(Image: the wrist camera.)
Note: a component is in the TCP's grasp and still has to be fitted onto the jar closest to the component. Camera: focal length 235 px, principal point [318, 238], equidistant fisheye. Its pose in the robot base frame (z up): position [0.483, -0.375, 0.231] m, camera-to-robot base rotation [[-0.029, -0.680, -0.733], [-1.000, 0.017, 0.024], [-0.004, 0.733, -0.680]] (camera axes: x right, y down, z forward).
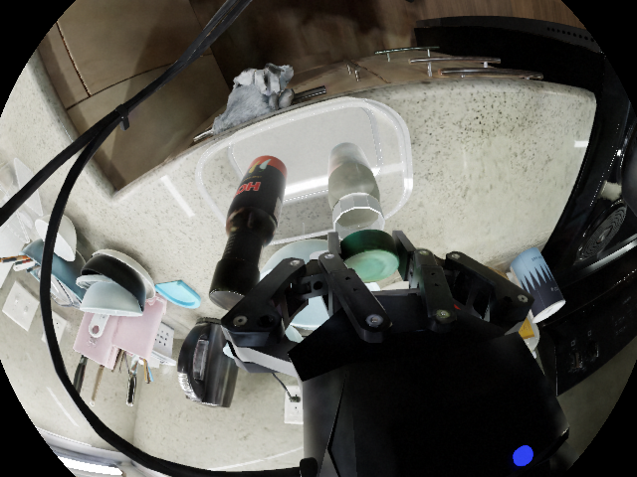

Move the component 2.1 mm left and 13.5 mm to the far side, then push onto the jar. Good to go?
No. That move goes the wrong way. Move the component 2.1 mm left and 13.5 mm to the near side. Then slide it straight on.
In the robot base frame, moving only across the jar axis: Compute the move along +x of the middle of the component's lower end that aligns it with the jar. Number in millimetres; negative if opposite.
+12.7
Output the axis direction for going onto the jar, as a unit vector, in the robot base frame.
[0.00, 0.00, -1.00]
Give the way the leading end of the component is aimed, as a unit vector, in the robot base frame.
[0.02, 0.01, -1.00]
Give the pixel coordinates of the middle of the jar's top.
[359, 226]
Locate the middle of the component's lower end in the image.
[366, 248]
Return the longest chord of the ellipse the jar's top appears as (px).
52 px
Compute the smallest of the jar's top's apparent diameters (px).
37 px
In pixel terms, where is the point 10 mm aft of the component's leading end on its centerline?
[367, 259]
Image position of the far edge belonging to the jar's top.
[362, 243]
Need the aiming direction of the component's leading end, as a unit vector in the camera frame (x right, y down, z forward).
[0.00, -0.75, 0.66]
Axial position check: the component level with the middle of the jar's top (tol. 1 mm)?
no
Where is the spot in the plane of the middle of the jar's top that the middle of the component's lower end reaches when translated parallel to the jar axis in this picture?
[364, 238]
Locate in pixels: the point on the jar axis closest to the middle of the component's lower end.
[360, 236]
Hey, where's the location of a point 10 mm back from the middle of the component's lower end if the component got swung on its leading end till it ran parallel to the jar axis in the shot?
[367, 259]
